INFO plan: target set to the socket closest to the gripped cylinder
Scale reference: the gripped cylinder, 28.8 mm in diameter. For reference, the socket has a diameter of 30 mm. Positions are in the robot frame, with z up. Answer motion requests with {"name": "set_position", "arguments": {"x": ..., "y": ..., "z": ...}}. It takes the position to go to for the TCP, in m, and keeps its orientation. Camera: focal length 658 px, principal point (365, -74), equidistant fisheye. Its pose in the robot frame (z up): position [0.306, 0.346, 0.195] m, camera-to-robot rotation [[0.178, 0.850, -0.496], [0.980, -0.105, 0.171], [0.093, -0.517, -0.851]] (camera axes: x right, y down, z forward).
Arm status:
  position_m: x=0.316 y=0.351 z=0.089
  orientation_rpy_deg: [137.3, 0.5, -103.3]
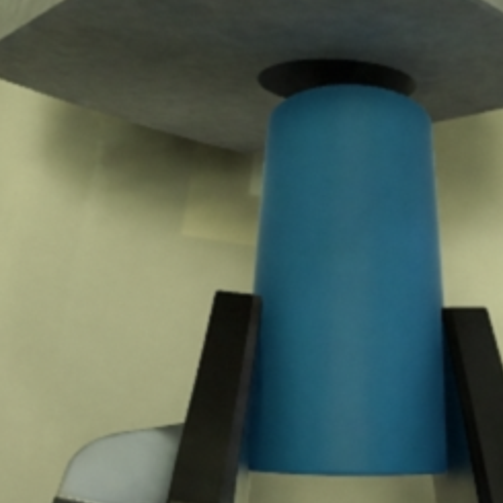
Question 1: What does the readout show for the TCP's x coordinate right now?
0.316
